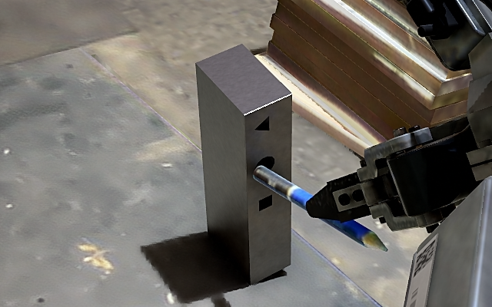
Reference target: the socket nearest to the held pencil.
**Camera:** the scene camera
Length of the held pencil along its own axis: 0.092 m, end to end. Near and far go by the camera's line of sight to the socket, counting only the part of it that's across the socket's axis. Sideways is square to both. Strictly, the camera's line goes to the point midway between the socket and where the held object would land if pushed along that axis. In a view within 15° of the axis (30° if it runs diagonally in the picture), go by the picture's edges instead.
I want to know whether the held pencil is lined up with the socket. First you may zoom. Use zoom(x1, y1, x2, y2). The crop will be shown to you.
zoom(190, 140, 290, 240)
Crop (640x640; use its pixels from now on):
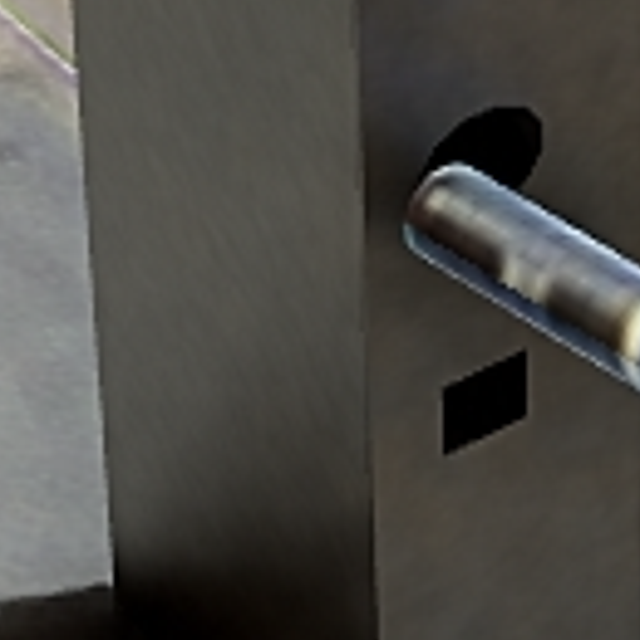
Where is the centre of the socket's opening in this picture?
(481, 164)
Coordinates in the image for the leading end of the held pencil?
(443, 209)
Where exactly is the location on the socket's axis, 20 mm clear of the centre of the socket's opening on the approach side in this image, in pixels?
(617, 312)
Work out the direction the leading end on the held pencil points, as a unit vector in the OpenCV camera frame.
[-0.64, -0.38, 0.67]
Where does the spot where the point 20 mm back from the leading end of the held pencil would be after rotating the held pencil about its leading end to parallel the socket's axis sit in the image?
(579, 359)
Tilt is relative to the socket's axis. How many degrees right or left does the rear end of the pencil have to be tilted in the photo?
13° left.
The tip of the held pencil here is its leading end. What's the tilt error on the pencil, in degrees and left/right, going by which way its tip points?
13° left
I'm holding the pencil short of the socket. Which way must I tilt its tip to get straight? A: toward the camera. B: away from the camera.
A
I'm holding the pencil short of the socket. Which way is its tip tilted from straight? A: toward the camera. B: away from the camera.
B
